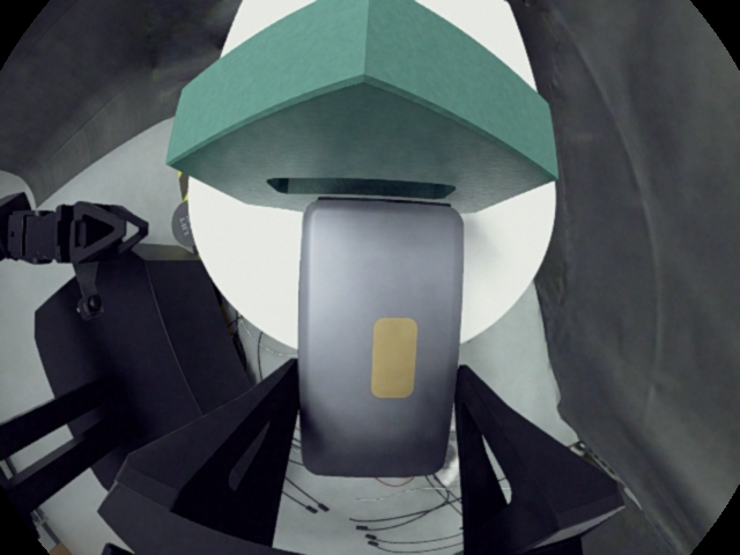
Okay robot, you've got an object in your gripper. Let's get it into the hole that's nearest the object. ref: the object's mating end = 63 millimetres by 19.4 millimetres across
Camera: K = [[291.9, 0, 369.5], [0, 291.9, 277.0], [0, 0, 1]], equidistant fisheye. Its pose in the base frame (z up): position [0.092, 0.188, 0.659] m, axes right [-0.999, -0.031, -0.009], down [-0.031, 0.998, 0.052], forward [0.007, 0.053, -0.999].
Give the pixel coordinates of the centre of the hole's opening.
[361, 187]
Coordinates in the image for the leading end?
[384, 203]
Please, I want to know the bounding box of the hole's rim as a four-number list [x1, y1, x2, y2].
[261, 178, 460, 200]
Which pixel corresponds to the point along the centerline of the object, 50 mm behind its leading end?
[379, 328]
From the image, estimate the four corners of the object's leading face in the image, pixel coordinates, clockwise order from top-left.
[315, 195], [453, 203], [443, 211], [320, 205]
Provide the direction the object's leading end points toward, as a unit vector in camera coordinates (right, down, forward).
[0.04, -1.00, 0.01]
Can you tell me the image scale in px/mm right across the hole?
2.7
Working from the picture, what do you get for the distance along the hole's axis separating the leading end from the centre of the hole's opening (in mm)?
3.5 mm
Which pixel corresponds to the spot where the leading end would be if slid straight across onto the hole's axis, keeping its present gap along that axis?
[360, 196]
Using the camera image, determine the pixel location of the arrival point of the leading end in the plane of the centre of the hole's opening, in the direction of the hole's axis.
[384, 194]
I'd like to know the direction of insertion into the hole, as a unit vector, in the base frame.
[-0.01, -1.00, 0.00]
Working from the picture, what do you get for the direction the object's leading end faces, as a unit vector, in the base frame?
[-0.01, -1.00, -0.06]
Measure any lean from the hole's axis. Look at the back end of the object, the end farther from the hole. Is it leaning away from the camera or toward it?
Toward it
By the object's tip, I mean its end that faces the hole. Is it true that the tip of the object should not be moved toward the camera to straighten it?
No
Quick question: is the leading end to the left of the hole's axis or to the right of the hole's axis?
right
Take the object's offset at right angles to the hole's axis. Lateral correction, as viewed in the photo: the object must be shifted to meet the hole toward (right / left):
Left
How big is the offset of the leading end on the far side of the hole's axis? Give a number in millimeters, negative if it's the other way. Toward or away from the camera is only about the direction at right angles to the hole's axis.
10.1
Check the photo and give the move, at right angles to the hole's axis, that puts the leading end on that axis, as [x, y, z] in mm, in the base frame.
[9.0, -0.1, 10.1]
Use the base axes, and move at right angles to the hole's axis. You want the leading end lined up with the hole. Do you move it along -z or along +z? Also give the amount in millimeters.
+z, 10.1 mm
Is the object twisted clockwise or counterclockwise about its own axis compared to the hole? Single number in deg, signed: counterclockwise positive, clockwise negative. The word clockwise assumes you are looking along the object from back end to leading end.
0
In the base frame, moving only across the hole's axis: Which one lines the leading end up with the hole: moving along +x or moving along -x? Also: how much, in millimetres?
+x, 9.0 mm
